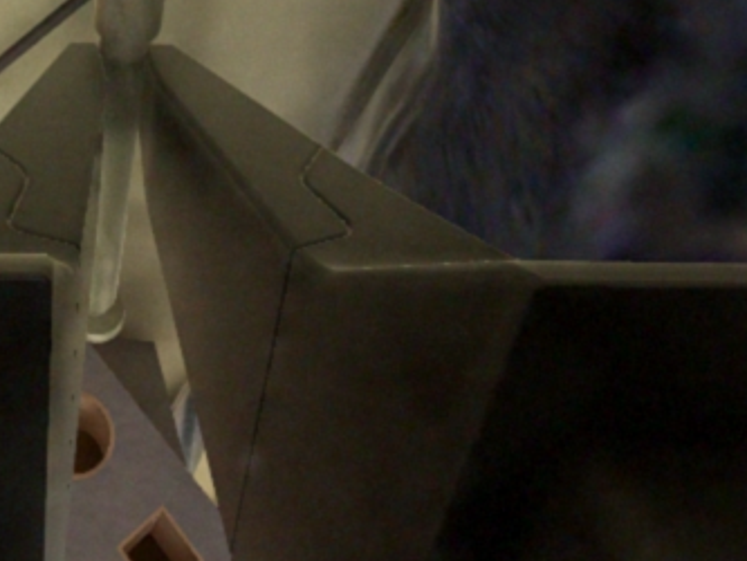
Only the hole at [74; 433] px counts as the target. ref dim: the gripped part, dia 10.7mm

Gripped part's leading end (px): (93, 319)
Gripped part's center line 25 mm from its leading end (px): (102, 238)
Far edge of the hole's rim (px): (78, 395)
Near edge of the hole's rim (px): (70, 474)
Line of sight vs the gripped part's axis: 29.6 degrees
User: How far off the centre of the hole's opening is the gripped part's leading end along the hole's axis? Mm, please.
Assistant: Unclear from nearly end-on: roughly 24 to 43 mm. A side view would settle it.
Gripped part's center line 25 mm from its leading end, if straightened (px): (100, 262)
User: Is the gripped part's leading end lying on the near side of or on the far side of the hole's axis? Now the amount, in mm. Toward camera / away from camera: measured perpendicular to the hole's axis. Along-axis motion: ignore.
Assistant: 12.7 mm to the far side
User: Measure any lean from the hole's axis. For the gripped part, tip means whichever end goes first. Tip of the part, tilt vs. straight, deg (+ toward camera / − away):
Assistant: 9.6°
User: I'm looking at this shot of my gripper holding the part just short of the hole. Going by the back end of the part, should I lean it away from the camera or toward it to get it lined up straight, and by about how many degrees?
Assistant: Toward the camera, 9.6°
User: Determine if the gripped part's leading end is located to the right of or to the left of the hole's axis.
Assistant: Right
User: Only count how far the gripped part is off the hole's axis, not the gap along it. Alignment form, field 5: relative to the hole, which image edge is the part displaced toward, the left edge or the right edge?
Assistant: Right edge
